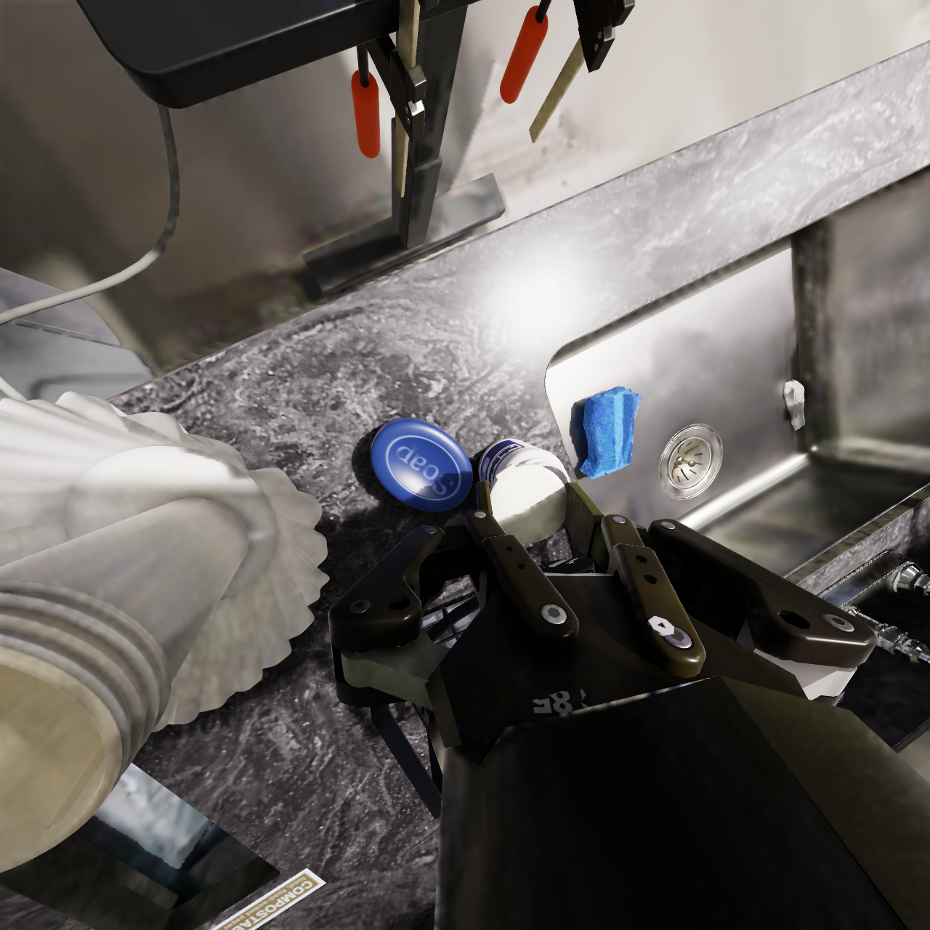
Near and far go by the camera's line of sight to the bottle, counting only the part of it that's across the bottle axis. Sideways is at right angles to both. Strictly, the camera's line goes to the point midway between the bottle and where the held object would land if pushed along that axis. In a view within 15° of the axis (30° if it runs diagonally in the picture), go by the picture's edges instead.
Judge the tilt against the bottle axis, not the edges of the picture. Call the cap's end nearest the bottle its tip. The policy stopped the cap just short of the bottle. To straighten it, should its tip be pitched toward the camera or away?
Its tip should be pitched toward the camera.

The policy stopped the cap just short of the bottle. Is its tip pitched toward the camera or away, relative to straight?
Its tip is pitched away from the camera.

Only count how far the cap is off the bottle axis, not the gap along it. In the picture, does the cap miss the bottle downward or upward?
It misses downward in the picture.

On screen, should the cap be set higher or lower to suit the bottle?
higher

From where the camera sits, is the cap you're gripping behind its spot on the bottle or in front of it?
In front
